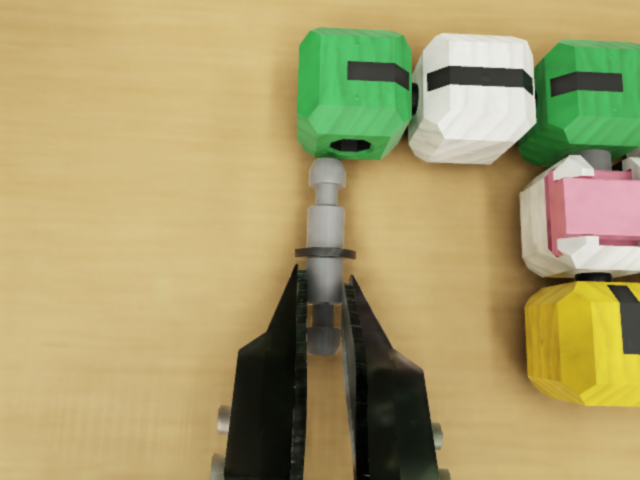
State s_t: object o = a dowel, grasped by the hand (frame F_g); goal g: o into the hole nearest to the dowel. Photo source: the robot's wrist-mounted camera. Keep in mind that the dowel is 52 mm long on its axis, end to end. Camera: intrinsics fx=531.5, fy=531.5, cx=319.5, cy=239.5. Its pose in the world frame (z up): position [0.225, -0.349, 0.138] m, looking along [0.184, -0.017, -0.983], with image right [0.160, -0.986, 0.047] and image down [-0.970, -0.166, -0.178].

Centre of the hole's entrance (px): (350, 147)
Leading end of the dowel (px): (327, 161)
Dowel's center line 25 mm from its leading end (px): (324, 251)
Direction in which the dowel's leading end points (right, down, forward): [0.03, -0.99, 0.15]
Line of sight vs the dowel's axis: 73°
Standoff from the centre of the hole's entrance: 3 mm
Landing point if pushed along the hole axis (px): (328, 152)
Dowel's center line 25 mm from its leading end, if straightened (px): (325, 251)
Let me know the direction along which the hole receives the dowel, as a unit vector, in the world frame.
[0.99, 0.13, 0.03]
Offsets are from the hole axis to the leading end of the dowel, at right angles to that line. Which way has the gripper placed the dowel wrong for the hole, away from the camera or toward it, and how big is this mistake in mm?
Away from the camera, 4 mm.
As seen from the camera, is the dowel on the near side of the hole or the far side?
far
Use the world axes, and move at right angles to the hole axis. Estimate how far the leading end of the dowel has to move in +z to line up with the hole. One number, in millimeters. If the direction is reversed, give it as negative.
5
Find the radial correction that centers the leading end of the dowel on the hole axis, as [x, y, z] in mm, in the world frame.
[0.6, -5.7, 4.9]
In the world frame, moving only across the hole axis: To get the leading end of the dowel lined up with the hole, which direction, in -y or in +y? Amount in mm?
-y, 6 mm
